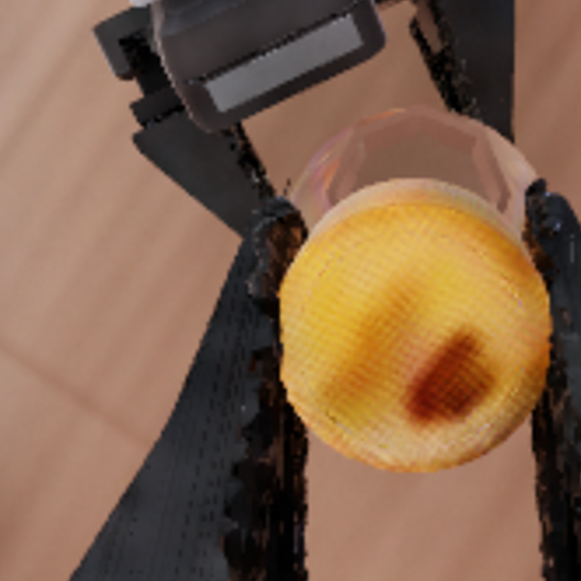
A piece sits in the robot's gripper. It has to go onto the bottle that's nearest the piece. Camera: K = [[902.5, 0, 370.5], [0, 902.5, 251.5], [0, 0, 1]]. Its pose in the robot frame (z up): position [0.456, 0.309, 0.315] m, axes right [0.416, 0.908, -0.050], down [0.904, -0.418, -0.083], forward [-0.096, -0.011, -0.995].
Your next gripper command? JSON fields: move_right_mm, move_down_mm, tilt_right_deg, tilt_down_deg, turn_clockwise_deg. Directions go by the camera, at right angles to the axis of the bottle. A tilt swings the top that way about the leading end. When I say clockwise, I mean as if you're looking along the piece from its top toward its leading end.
{"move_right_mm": 0.6, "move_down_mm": -15.4, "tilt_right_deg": 1, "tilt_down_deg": -18, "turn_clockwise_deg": 0}
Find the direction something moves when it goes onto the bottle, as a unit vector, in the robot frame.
[0.00, 0.00, -1.00]
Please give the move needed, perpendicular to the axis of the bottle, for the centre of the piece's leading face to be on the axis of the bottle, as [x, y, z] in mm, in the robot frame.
[-13.8, 7.0, 0.0]
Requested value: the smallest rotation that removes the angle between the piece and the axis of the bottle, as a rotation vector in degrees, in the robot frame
[-8, -16, 0]
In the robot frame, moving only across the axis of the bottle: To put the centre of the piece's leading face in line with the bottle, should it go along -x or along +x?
-x
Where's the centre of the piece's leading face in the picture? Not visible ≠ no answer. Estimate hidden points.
[413, 298]
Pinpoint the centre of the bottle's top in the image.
[417, 193]
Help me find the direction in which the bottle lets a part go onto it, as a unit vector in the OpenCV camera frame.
[0.05, 0.08, 1.00]
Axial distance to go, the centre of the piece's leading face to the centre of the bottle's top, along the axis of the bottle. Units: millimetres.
Unclear from nearly end-on: probably 8 to 22 mm. A side view would settle it.
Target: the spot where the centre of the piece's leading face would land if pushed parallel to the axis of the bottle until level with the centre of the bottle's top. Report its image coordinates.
[413, 300]
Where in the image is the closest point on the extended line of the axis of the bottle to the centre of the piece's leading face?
[417, 182]
